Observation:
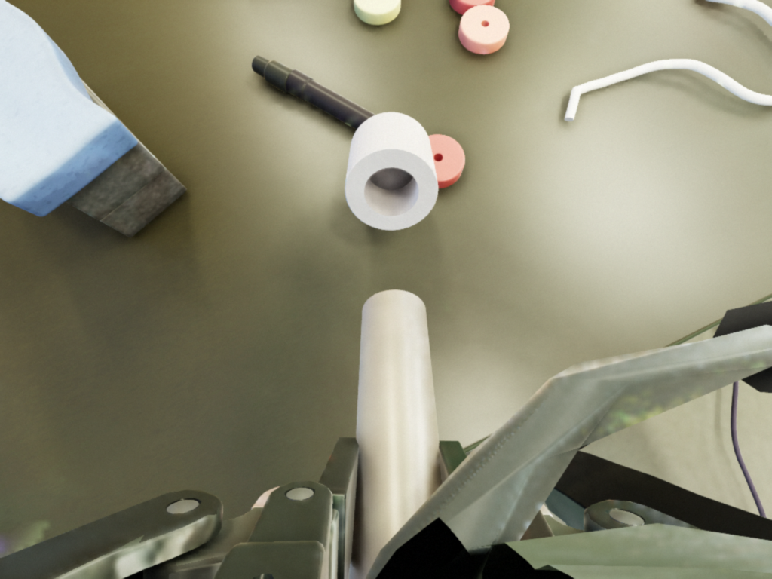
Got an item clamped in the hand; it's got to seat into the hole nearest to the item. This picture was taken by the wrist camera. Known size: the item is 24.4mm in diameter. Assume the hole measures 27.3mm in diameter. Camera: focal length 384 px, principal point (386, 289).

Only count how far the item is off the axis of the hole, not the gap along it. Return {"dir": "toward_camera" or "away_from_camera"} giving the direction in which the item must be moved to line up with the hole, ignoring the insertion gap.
{"dir": "toward_camera"}
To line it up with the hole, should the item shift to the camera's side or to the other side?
the camera's side
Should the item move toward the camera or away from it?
toward
